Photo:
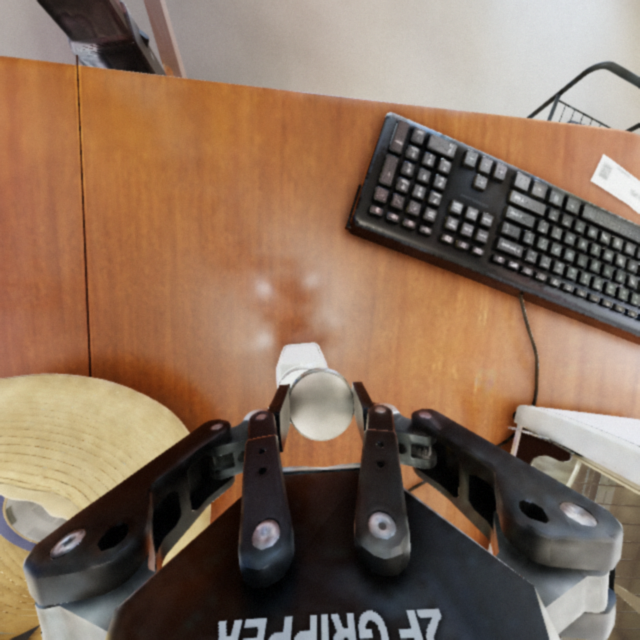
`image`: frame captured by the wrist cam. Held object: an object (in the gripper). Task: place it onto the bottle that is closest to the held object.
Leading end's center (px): (320, 400)
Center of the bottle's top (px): (303, 399)
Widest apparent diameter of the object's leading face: 68 px
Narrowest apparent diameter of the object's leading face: 66 px
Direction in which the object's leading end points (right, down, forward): [0.00, 0.13, 0.99]
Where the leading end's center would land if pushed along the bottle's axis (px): (319, 396)
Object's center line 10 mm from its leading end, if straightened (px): (322, 407)
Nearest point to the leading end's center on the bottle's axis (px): (304, 403)
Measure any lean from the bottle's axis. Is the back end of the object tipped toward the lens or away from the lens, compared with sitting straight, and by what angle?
Toward the lens, 13°
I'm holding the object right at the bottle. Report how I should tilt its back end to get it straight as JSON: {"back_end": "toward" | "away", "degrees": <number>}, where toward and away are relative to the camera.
{"back_end": "away", "degrees": 13}
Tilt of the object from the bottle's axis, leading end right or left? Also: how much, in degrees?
4 deg right
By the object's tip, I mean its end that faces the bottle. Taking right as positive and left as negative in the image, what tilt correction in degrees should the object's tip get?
-4°
